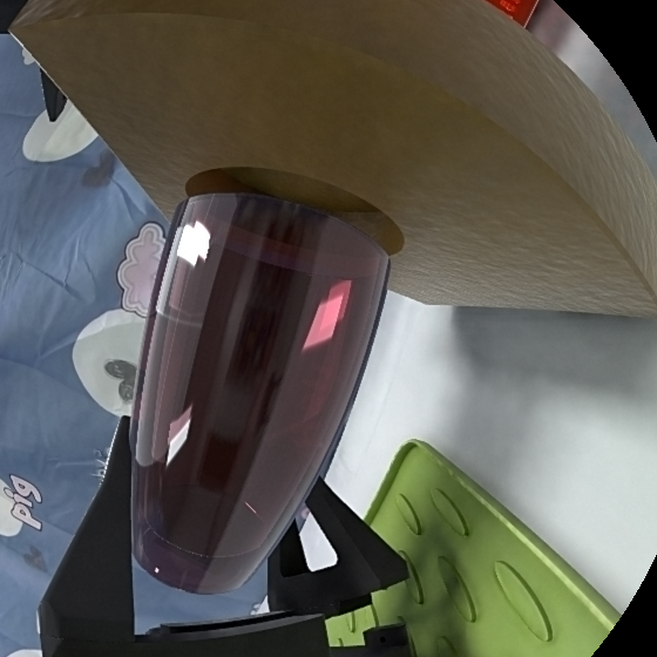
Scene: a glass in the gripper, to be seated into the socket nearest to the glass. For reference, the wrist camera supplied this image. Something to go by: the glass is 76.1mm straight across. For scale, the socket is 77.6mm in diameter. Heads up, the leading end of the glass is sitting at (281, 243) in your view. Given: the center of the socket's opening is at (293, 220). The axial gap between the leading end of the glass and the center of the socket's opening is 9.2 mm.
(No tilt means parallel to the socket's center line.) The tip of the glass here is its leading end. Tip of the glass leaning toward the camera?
No

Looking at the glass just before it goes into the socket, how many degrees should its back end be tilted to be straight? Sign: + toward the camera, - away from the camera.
-4°

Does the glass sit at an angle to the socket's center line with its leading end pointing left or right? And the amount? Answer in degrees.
0°

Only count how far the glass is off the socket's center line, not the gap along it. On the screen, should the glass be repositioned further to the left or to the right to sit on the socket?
It should be repositioned further to the right.

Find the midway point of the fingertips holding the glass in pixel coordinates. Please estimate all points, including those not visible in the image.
(207, 436)

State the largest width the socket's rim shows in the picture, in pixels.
227 px

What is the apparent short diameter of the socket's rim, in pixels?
69 px

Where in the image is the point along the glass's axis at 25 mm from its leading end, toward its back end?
(263, 312)

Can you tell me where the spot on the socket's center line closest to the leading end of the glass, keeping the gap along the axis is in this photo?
(287, 244)

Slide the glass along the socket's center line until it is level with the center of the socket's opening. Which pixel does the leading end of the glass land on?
(288, 219)

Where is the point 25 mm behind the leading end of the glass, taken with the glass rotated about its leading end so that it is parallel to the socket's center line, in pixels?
(263, 312)
